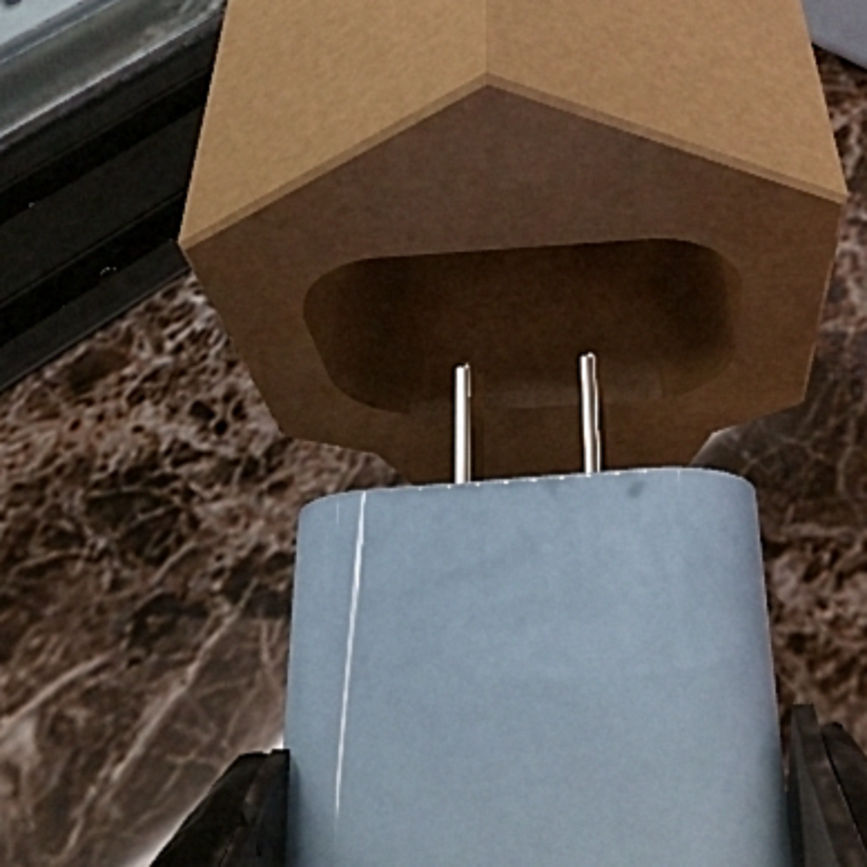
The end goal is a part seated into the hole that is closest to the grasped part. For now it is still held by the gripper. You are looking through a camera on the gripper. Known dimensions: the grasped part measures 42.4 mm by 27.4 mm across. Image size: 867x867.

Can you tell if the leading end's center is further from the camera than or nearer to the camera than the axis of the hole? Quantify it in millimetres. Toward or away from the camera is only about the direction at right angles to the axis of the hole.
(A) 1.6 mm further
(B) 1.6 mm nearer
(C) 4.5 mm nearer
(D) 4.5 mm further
A

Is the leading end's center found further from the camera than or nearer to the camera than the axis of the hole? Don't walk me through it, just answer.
Further

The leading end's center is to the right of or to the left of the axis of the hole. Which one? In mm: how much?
Right, 0.3 mm

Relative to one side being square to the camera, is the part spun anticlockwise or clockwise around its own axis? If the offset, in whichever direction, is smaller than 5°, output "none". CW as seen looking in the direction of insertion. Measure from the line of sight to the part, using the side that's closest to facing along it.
Anticlockwise

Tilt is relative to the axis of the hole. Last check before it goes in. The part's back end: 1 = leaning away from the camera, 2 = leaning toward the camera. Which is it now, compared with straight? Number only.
1

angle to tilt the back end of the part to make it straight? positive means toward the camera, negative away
+11°

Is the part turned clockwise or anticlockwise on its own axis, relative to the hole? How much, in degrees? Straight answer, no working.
Anticlockwise, 7°

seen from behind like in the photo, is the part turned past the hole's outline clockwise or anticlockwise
anticlockwise

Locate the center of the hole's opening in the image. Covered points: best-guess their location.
(526, 335)

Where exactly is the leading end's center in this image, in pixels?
(530, 364)

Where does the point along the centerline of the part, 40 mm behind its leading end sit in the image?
(538, 786)

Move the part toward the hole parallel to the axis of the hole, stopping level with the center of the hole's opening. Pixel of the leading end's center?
(530, 344)
